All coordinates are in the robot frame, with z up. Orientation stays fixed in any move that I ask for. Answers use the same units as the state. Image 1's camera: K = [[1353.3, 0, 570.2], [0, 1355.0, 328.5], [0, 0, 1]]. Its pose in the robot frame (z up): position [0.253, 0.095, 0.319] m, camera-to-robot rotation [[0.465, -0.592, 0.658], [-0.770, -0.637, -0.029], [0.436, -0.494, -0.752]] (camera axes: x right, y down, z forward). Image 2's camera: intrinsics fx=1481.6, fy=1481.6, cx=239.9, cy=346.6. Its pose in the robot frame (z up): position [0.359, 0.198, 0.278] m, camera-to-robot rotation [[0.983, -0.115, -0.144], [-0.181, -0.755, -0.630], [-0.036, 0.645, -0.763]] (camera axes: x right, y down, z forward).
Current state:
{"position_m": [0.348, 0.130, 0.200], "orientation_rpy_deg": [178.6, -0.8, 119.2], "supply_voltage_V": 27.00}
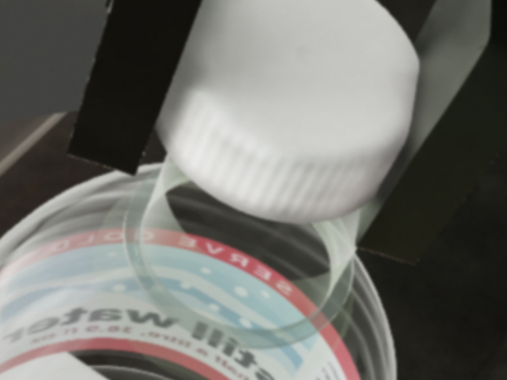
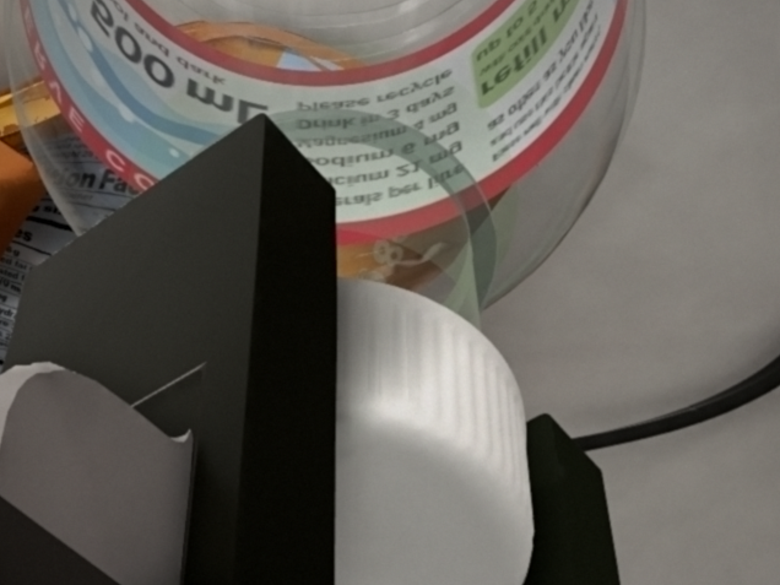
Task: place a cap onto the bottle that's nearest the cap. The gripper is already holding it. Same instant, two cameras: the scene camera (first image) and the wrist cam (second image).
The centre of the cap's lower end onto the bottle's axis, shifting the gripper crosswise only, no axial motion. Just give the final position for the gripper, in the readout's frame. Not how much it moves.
[0.348, 0.127, 0.200]

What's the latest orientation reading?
[178.6, -0.8, 119.2]

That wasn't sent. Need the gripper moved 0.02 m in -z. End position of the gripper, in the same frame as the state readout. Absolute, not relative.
[0.348, 0.130, 0.180]
